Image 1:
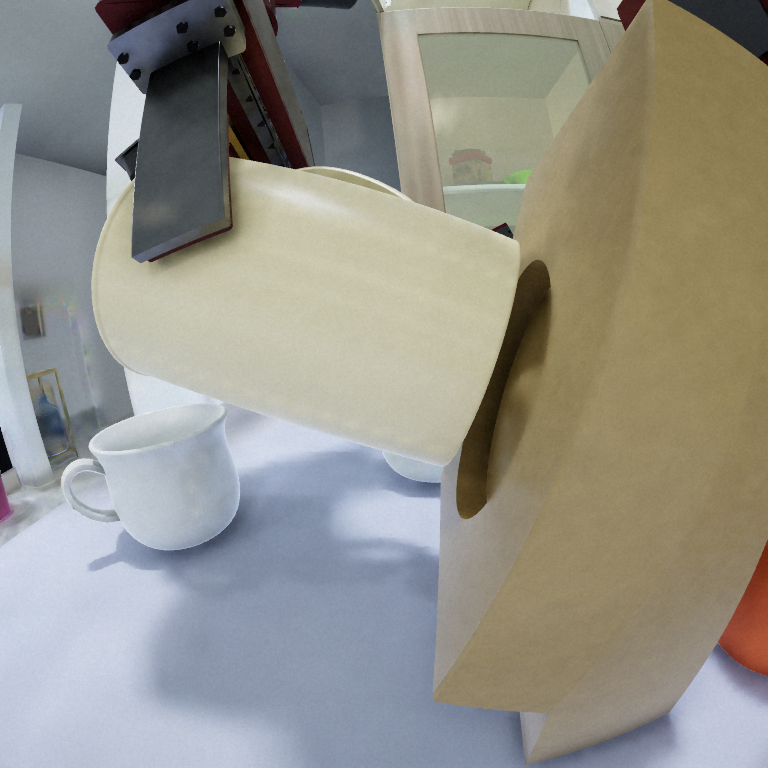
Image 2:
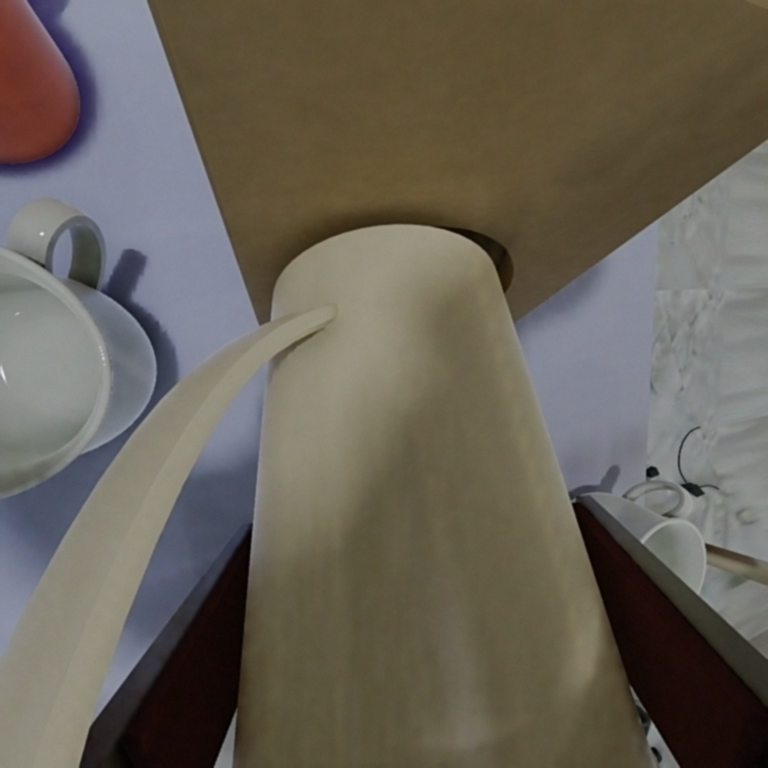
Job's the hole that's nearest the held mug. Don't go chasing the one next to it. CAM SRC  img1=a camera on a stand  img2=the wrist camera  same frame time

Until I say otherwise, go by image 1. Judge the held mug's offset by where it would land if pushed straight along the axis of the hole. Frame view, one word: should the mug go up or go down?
down
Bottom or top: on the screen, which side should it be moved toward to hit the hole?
bottom
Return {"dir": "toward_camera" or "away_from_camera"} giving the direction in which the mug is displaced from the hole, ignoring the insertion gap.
{"dir": "away_from_camera"}
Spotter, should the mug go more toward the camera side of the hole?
Yes
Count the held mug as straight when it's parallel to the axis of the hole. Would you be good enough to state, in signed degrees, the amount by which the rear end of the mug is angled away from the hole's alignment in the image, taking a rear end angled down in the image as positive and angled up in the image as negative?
-2.2°
